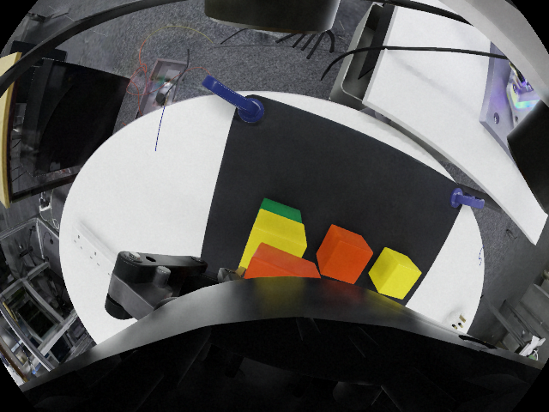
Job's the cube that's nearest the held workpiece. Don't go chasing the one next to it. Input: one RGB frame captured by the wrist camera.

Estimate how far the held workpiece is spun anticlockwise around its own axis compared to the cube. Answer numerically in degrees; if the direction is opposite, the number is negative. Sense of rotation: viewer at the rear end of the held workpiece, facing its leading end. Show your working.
Across its leading end, its midline runs from (250, 266) to (303, 287)
Matched to the cube, that would run from (250, 267) to (303, 287)
So it's rolled about 1° clockwise
Final answer: -1

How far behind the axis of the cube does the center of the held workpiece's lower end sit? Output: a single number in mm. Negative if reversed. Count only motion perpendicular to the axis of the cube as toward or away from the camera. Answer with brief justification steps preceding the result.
Leading end at (277, 277), cube at (270, 259)
Gap along the axis ≈ 11.5 mm
Pushed straight on, it lands at (277, 270)
Its miss has a component of 9.8 px away from the viewer
Scale that way ≈ 0.93 px/mm
Offset = 9.8 / 0.93 = 10.5 mm
Final answer: 10.5

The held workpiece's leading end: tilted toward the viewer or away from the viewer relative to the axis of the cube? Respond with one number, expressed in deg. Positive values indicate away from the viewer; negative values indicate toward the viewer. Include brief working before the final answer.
If it were straight, the held workpiece would be seen about 36° from end-on
It's seen about 21° from end-on
Its rear end leans 36 - 21 = 15° toward the viewer, so its leading end points away from the viewer
Final answer: 15

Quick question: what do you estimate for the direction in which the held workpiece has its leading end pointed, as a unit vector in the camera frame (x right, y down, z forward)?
[0.06, -0.03, 1.00]

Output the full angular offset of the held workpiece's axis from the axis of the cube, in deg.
15°
